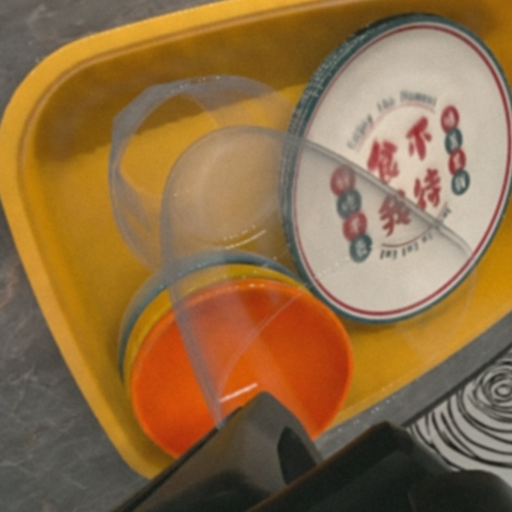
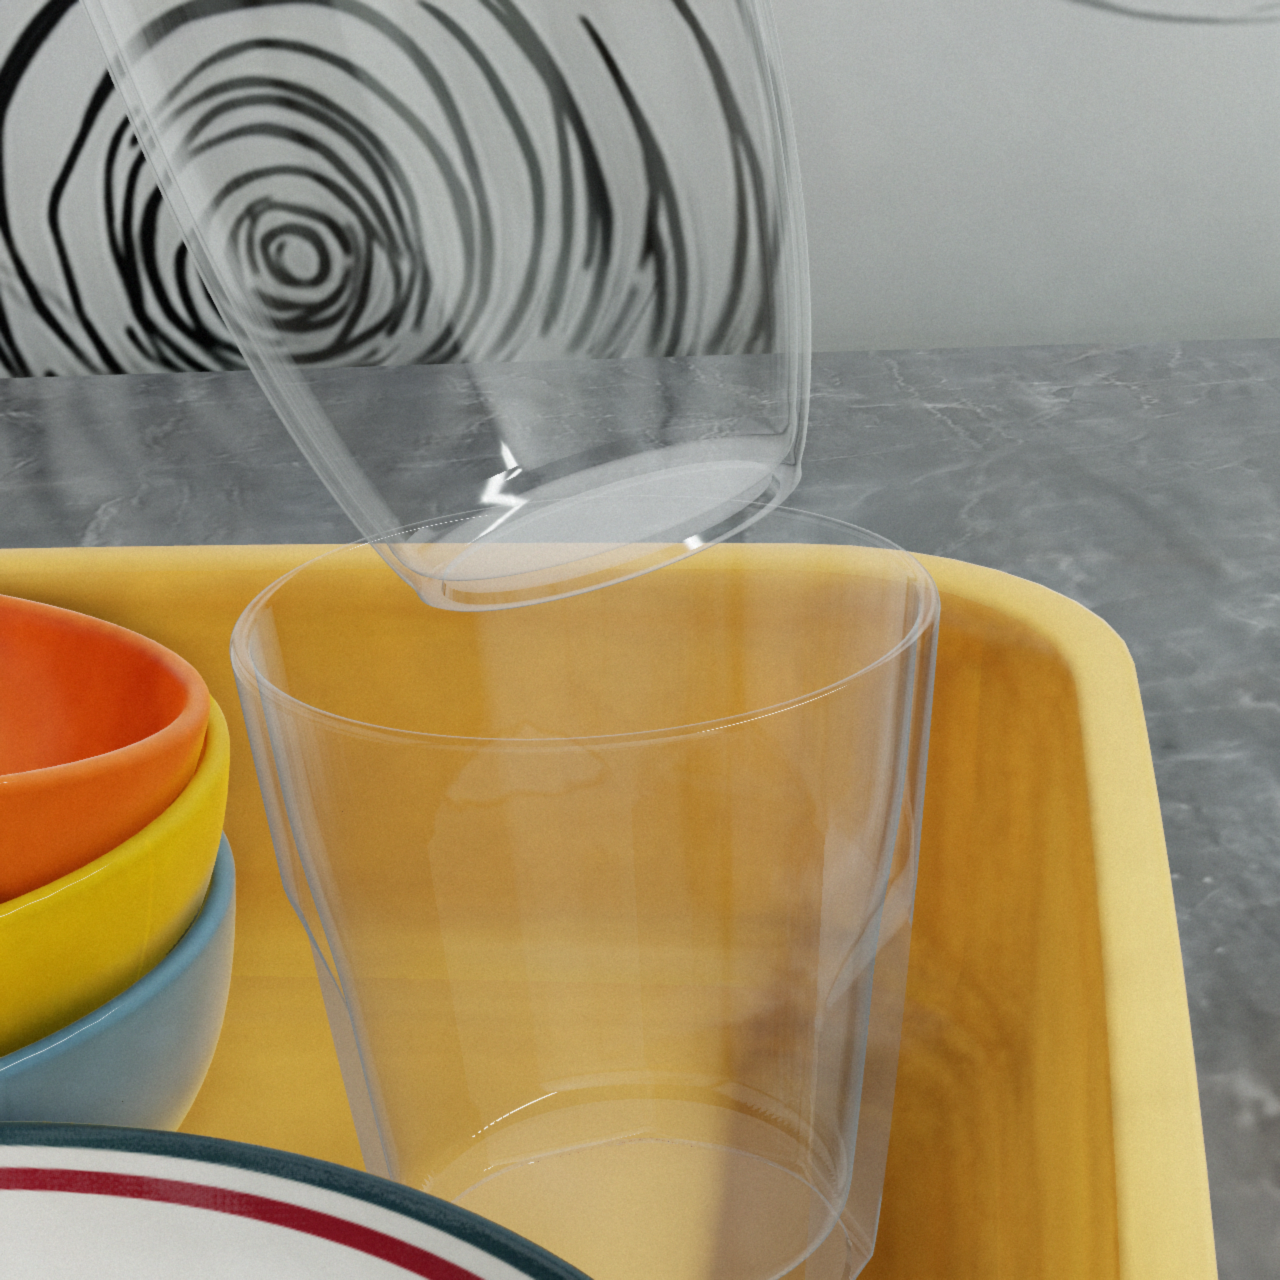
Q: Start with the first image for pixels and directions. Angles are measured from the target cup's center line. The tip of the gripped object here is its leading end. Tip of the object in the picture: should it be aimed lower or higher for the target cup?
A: lower
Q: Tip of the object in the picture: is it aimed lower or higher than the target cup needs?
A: higher
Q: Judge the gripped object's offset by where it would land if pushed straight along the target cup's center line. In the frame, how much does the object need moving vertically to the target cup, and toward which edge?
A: 3.4 mm, toward the bottom edge
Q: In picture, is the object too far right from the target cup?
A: No
